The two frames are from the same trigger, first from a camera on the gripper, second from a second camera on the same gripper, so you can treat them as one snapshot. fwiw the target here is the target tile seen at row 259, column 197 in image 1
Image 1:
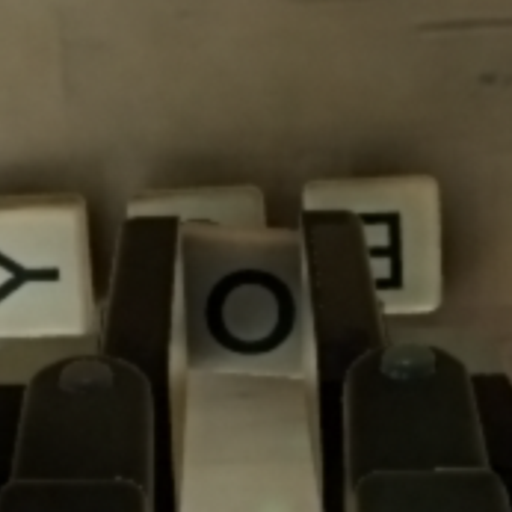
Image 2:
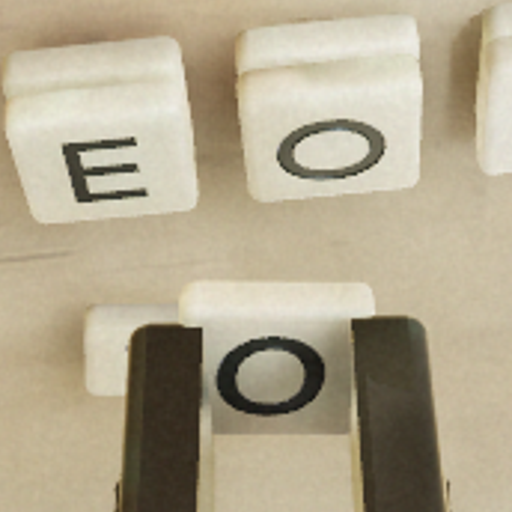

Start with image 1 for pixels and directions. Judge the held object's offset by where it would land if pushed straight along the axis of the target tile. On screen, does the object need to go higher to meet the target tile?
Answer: No

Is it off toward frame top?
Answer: Yes

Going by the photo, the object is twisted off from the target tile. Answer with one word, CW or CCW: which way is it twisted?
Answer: CW

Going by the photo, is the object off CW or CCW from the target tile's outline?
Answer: It's off 8.3° CW.

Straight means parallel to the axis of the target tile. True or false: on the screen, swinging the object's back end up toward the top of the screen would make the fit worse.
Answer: False

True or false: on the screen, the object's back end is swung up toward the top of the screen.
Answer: False

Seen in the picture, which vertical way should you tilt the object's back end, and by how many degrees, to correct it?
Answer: Up, 13.5°

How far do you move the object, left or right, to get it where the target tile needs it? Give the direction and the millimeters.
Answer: 8.2 mm left

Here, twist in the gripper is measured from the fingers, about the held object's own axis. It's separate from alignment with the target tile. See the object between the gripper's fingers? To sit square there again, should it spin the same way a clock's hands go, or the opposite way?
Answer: It should spin the opposite way to a clock's hands, by 5.6°.
